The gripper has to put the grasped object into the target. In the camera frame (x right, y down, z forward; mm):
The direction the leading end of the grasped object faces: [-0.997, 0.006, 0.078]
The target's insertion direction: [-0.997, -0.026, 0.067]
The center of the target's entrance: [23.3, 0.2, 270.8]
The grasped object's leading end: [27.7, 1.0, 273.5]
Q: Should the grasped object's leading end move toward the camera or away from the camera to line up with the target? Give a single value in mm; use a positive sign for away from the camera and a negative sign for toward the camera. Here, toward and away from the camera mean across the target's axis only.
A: -3.1
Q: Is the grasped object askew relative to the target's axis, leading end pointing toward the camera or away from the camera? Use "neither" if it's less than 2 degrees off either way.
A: neither
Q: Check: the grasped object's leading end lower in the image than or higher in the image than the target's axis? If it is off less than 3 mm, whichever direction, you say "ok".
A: ok
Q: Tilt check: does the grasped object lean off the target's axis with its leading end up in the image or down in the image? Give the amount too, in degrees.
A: 2 degrees down
